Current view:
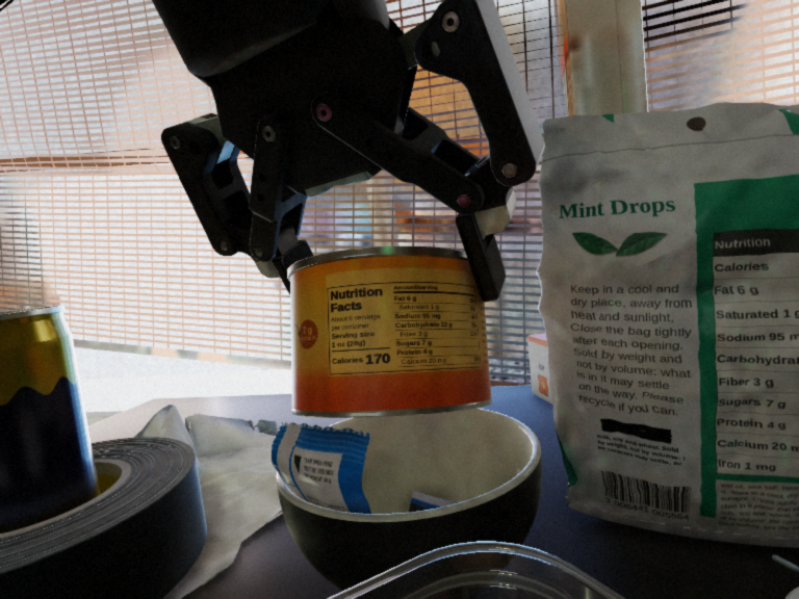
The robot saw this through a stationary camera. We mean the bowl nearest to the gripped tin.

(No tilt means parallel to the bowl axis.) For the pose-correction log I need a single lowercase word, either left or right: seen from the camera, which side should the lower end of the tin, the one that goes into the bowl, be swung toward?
right
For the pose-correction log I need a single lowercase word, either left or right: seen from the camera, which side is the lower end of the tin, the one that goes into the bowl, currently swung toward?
left
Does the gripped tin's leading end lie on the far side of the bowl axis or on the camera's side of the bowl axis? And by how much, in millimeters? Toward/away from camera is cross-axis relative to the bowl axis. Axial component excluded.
9.8 mm to the camera's side
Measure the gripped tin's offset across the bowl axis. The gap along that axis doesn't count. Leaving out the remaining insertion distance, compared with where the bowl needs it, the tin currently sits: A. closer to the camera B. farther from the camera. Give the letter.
A
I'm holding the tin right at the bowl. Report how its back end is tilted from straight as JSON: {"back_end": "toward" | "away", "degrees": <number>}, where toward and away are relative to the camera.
{"back_end": "away", "degrees": 13.3}
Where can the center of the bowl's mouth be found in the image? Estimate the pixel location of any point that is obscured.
(407, 446)
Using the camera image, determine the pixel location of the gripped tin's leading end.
(392, 406)
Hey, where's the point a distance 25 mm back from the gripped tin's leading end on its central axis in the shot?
(389, 348)
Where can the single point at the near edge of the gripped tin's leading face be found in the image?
(394, 416)
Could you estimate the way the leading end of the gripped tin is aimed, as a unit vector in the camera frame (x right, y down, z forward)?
[0.05, 0.99, -0.14]
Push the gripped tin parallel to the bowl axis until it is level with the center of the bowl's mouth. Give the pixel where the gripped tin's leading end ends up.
(398, 456)
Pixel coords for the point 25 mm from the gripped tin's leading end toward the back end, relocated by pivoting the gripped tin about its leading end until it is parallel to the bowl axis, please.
(385, 349)
